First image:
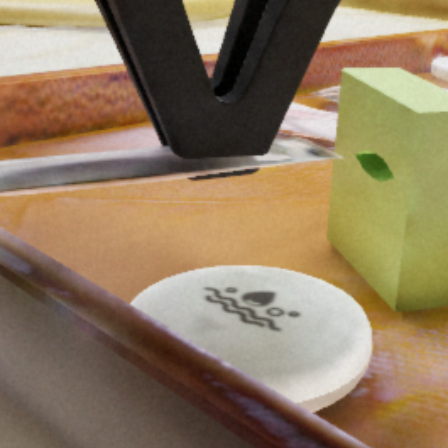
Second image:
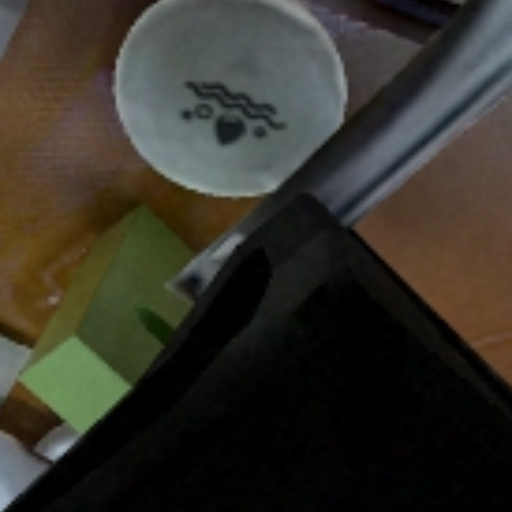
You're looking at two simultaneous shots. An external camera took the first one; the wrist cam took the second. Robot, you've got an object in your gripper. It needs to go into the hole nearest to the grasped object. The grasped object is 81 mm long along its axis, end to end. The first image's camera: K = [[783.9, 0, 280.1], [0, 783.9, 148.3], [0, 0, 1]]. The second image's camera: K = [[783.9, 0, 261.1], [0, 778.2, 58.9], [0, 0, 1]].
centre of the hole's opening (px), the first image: (373, 165)
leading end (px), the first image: (323, 146)
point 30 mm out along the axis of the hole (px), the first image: (234, 173)
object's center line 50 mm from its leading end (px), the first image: (66, 171)
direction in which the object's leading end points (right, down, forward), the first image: [0.90, -0.09, 0.44]
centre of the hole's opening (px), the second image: (165, 333)
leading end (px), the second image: (201, 313)
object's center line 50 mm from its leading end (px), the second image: (410, 122)
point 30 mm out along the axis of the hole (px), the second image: (286, 247)
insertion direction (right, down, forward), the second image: [-0.73, 0.61, 0.33]
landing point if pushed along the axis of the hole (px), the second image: (153, 347)
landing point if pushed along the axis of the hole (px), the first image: (379, 143)
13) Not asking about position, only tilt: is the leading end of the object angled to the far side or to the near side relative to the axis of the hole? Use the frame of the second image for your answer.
far side
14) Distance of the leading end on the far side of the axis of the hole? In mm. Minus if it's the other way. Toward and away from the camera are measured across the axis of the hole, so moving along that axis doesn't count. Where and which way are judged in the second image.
-5
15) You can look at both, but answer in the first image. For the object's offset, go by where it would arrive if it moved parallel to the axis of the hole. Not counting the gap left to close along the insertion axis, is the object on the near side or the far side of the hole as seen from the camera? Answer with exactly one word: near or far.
near
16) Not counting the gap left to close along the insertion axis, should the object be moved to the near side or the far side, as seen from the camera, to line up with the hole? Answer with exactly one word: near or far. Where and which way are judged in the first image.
far
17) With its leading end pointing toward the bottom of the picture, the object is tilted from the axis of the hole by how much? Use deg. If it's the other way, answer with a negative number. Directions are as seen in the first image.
-2
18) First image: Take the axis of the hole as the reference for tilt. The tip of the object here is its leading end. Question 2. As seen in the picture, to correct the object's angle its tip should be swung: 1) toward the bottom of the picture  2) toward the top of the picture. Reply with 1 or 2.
1
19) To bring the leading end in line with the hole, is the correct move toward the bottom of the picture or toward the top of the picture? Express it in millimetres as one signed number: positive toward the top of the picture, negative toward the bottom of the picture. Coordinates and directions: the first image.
-4
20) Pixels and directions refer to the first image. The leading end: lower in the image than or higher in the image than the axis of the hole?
higher
